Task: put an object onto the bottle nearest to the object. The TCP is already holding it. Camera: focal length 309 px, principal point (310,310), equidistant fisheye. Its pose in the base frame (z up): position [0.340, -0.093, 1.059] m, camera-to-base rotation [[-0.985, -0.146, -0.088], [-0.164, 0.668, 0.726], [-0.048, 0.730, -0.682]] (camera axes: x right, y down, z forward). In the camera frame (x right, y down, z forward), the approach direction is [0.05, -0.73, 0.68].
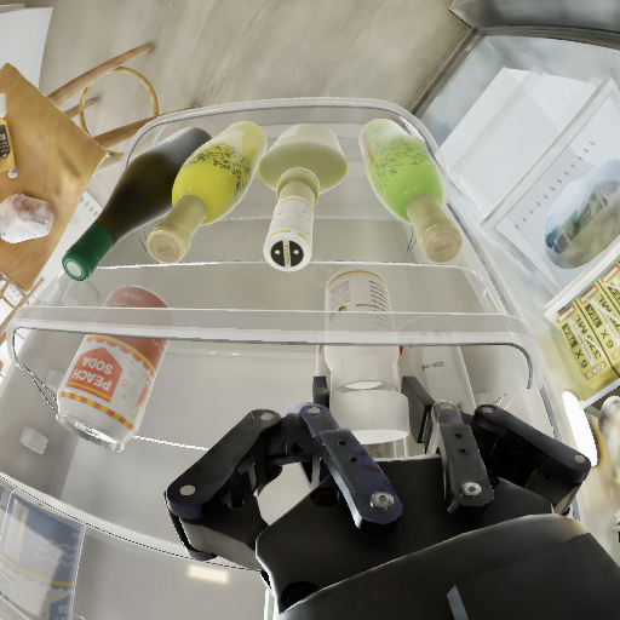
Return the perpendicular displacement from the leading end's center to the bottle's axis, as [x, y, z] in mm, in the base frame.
[-1.4, 4.2, 0.0]

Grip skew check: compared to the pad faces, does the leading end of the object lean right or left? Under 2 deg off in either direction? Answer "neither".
neither

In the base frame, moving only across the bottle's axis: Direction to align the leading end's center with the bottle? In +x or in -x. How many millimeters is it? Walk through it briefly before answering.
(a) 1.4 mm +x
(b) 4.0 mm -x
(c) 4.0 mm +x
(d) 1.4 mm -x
Move right ≈ -0.1 mm, along [-0.94, -0.33, 0.00]
Move away from the camera ≈ 4.4 mm, along [-0.33, 0.94, 0.00]
x: -0.1 × -0.94 + 4.4 × -0.33 = -1.4 mm
Answer: d

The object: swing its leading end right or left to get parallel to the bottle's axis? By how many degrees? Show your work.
Leading end at (365,403)
10 mm back along its center line: (366,421)
If it were straight, that would be at (366,420)
The difference has a component of 0.2 px left
At about 1.96 px/mm, that's 0.2 / 1.96 = 0.1 mm
Its back end leans asin(0.1 / 10) = 1° that way, so its leading end points right
Answer: 1 deg left

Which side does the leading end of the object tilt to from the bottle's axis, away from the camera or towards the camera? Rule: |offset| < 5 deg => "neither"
towards

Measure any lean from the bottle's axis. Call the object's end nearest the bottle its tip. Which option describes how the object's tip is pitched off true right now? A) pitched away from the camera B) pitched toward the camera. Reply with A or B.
B

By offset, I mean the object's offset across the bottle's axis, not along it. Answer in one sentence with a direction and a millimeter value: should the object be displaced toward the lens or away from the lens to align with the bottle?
It should be displaced 4.4 mm away from the lens.

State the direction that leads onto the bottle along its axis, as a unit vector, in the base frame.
[0.00, 0.00, -1.00]

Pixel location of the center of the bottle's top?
(365,397)

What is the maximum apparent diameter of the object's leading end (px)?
84

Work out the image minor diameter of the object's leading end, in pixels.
24

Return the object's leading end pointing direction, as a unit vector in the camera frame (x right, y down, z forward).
[0.03, -0.83, 0.55]

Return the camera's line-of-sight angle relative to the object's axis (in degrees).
74

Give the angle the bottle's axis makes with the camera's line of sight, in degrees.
63

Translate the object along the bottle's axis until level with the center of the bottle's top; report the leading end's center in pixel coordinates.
(365,394)

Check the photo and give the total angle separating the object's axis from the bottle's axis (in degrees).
10
